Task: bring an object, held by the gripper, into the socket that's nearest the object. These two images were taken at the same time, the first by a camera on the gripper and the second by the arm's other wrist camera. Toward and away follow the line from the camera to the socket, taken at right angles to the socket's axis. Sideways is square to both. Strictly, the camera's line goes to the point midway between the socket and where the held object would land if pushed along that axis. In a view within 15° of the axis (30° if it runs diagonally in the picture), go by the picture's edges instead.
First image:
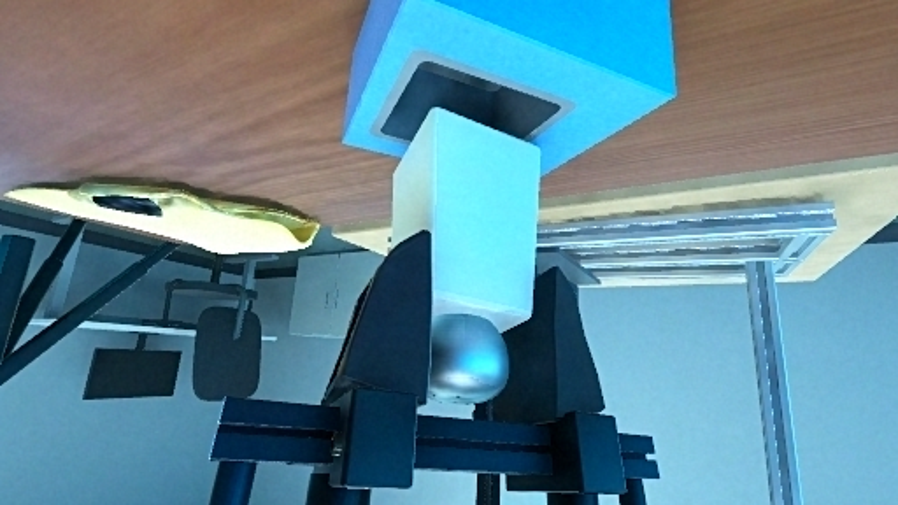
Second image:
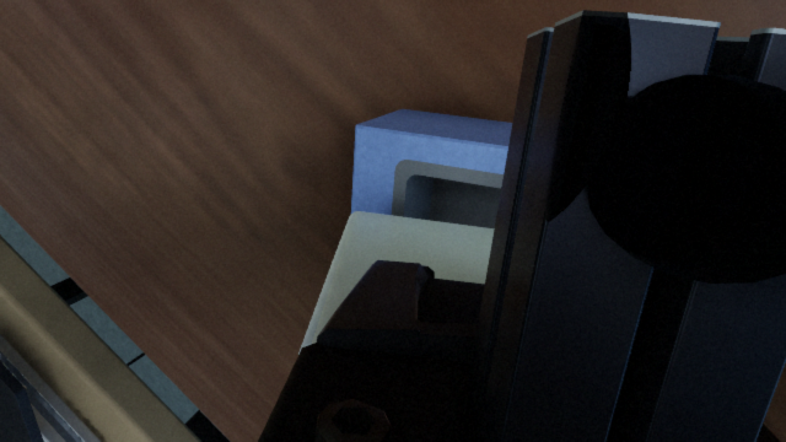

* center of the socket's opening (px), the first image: (464, 120)
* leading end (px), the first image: (463, 160)
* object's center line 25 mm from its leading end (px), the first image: (461, 226)
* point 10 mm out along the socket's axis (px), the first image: (463, 152)
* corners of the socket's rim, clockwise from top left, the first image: (422, 58), (564, 106), (492, 162), (378, 133)
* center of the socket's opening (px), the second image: (480, 271)
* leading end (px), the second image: (417, 293)
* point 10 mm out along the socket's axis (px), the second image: (472, 290)
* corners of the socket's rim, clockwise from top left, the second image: (407, 173), (588, 202), (550, 367), (393, 327)
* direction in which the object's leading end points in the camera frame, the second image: [0.08, -0.25, 0.96]
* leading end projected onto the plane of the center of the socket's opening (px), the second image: (423, 283)
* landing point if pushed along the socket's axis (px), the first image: (464, 144)
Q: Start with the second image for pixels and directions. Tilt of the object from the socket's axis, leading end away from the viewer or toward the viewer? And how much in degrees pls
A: away, 10°
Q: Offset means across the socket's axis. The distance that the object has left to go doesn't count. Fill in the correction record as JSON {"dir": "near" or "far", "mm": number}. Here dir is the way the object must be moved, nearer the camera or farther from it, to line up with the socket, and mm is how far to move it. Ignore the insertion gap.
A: {"dir": "near", "mm": 9.9}
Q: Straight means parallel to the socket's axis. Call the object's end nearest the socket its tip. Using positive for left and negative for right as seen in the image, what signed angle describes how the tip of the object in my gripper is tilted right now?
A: 11°
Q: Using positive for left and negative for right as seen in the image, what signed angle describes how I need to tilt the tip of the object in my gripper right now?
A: -11°
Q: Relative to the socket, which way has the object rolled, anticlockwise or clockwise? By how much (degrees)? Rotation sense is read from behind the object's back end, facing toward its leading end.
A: clockwise, 1°
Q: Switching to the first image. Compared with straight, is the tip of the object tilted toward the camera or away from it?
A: The tip is tilted 15° away from the camera.
